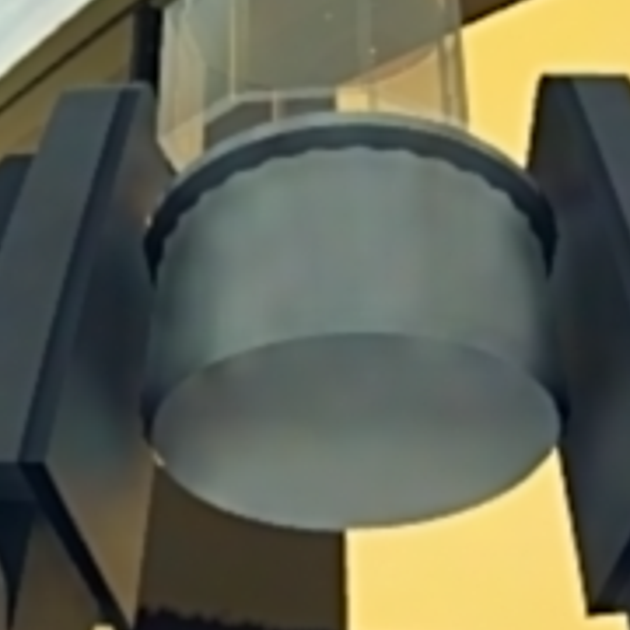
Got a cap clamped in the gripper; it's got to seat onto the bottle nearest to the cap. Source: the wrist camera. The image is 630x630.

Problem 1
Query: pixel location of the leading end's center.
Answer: (351, 269)
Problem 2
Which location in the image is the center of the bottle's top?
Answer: (317, 156)
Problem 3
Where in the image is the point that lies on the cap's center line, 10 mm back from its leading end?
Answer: (354, 375)
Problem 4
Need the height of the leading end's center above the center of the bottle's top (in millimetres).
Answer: 9.9
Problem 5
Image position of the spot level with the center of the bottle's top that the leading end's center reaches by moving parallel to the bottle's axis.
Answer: (347, 154)
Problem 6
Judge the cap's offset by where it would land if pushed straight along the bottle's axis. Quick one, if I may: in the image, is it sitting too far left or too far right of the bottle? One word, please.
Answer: right
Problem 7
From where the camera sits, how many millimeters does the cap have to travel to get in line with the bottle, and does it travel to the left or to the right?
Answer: 2.5 mm, to the left
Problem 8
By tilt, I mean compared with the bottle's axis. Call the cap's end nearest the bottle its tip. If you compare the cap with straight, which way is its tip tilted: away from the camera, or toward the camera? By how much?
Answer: Away from the camera, 24 degrees
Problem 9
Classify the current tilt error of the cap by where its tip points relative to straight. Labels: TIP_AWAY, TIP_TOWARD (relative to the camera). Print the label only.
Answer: TIP_AWAY
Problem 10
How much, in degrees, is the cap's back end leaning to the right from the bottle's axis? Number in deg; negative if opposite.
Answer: 0
